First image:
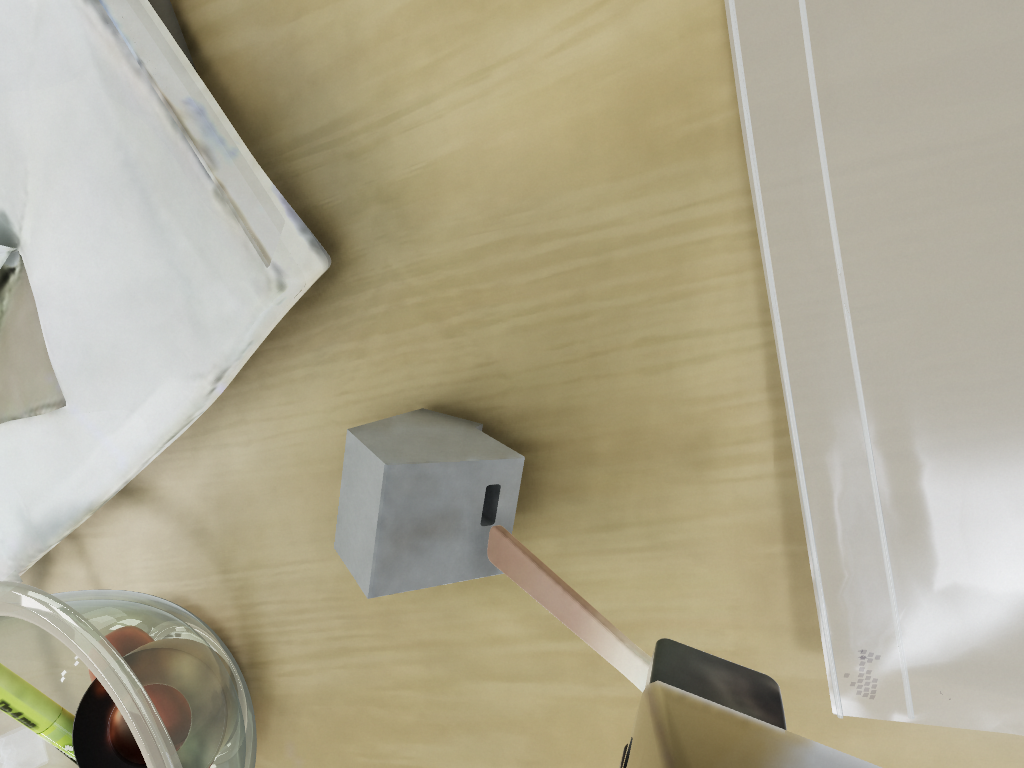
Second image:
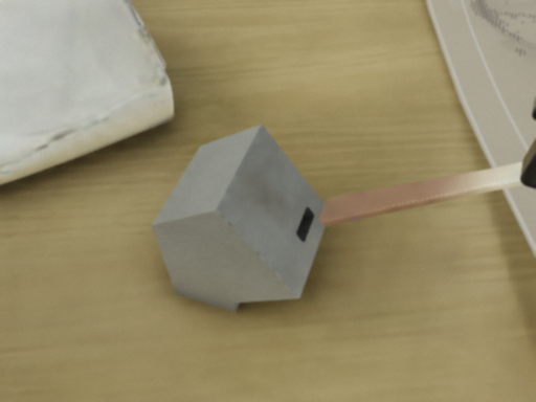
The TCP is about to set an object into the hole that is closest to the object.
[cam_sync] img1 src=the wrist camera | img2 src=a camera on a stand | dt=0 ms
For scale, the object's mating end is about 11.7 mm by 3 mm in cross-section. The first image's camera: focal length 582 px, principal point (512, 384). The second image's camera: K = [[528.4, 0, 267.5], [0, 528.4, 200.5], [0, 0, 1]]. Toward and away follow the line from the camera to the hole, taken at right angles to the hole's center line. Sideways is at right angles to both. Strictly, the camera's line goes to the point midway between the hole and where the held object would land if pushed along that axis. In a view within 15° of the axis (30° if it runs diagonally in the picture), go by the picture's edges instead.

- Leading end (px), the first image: (491, 539)
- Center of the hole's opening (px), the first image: (490, 505)
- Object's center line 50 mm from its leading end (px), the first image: (602, 636)
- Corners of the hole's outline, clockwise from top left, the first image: (486, 485), (501, 483), (494, 524), (479, 526)
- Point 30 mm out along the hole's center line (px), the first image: (544, 547)
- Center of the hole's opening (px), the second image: (305, 224)
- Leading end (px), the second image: (323, 212)
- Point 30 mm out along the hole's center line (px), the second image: (374, 211)
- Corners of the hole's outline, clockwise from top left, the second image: (307, 205), (314, 214), (304, 243), (295, 233)
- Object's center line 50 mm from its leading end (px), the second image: (462, 185)
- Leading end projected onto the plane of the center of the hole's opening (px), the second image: (290, 218)
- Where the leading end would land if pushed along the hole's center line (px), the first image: (467, 519)

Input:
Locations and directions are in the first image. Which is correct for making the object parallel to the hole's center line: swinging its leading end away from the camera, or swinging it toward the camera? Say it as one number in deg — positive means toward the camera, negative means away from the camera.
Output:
0

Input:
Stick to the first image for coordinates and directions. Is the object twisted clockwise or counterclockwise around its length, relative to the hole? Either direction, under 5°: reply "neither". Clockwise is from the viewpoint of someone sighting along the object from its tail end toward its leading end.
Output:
neither

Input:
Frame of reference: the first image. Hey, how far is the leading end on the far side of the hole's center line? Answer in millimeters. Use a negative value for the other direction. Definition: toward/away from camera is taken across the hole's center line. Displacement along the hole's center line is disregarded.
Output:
-4

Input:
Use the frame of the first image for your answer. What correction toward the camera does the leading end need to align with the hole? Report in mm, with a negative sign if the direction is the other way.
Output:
-4

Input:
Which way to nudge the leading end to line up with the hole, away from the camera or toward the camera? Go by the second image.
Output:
Away

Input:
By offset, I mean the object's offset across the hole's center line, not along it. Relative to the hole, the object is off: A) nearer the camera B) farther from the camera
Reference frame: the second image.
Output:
A

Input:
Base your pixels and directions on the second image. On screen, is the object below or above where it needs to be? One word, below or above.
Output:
above

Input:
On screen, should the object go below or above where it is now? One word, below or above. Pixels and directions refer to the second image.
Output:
below
